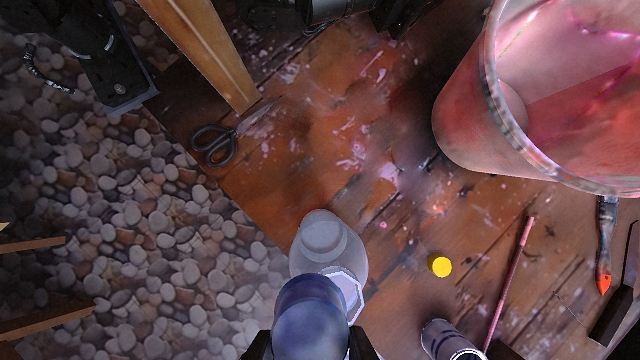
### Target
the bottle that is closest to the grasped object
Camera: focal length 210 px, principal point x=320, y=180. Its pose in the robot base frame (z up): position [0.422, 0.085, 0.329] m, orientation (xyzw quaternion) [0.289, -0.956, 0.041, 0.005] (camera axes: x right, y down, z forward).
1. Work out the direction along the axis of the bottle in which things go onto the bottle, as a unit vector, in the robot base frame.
[0.00, 0.00, -1.00]

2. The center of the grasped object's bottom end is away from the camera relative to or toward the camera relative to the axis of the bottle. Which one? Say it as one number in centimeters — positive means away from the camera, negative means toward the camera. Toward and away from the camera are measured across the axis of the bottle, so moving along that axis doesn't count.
0.03
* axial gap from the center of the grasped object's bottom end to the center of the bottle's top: 0.46 cm
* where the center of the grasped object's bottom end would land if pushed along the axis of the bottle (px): x=310, y=303
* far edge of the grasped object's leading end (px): x=314, y=345

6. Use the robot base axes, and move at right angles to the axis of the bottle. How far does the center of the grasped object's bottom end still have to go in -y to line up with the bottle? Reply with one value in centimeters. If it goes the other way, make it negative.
0.85
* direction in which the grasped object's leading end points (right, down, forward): [-0.03, 0.04, 1.00]
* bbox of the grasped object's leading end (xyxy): [275, 273, 345, 345]
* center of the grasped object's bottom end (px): x=310, y=309

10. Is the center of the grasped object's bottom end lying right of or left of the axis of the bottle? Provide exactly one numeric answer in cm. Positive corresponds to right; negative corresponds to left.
-1.28

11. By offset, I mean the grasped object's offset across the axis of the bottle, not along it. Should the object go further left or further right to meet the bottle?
right
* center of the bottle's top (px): x=336, y=299

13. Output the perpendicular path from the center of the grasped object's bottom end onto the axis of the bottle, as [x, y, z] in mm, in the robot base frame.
[-9.7, -8.5, 0.0]
